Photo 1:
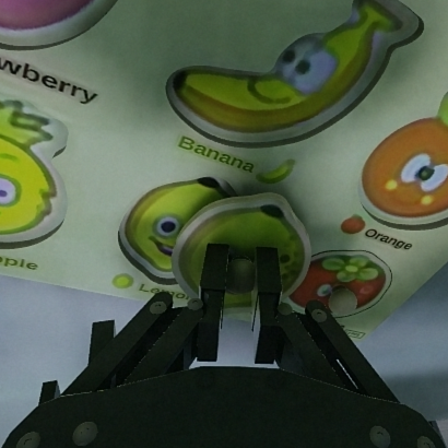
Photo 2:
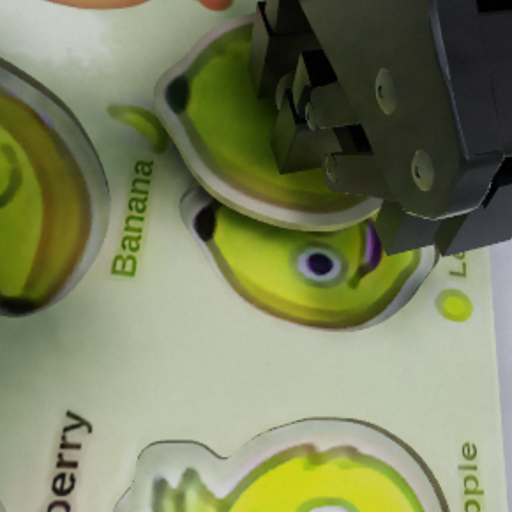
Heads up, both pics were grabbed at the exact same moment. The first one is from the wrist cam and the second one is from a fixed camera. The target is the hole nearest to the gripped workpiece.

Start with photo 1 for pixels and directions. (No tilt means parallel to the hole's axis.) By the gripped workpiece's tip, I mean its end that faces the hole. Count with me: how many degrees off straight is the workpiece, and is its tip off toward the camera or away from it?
7 degrees, away from the camera.

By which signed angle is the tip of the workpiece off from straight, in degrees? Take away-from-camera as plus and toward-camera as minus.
+7°

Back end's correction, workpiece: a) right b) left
a

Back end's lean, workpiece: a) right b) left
b

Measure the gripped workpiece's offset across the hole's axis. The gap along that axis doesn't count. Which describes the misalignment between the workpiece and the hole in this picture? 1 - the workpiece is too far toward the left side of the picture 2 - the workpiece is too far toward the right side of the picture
2
